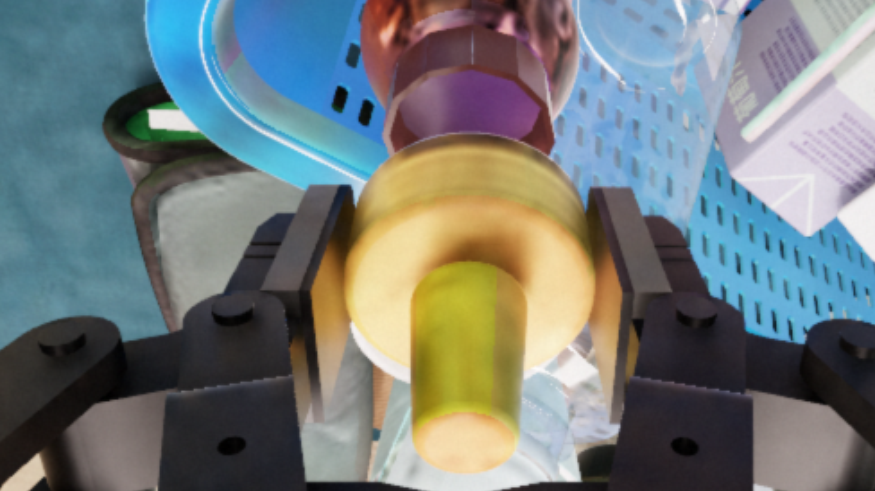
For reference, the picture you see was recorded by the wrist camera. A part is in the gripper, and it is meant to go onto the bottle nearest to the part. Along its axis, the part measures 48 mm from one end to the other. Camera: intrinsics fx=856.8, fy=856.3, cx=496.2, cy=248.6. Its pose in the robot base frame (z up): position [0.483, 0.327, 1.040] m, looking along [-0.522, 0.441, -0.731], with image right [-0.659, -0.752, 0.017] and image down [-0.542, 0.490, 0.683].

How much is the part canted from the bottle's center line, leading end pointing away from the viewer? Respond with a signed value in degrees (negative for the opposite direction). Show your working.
Leading end at (471, 226)
30 mm back along its center line: (467, 349)
If it were straight, that would be at (470, 357)
The difference has a component of 7.3 px toward the viewer
At about 4.28 px/mm, that's 7.3 / 4.28 = 1.7 mm
Its rear end leans asin(1.7 / 30) = 3° that way, so its leading end points away from the viewer
=> +3
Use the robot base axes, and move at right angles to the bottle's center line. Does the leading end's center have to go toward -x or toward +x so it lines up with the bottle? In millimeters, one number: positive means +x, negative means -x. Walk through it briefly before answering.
Move to the right ≈ -0.6 mm, along [-0.68, -0.73, 0.00]
Move away from the viewer ≈ 2.5 mm, along [-0.73, 0.68, 0.00]
x: -0.6 × -0.68 + 2.5 × -0.73 = -1.4 mm
=> -1.4
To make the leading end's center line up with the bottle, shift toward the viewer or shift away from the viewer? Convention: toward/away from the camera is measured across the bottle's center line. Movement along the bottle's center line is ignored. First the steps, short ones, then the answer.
Leading end at (471, 226), bottle at (468, 139)
Gap along the axis ≈ 29.6 mm
Pushed straight on, it lands at (471, 129)
Its miss has a component of 10.0 px toward the viewer
Scale that way ≈ 4.03 px/mm
Offset = 10.0 / 4.03 = 2.5 mm
=> away
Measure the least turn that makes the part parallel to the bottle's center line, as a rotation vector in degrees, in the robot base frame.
[-2, -3, 0]
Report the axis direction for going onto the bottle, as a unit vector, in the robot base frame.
[0.00, 0.00, -1.00]
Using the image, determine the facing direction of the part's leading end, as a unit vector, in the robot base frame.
[-0.05, 0.03, -1.00]
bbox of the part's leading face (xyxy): [356, 127, 585, 308]
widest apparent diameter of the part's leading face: 229 px
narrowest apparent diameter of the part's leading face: 180 px
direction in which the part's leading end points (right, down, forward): [-0.01, -0.64, 0.77]
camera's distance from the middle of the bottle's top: 17.7 cm
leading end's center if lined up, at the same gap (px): (467, 236)
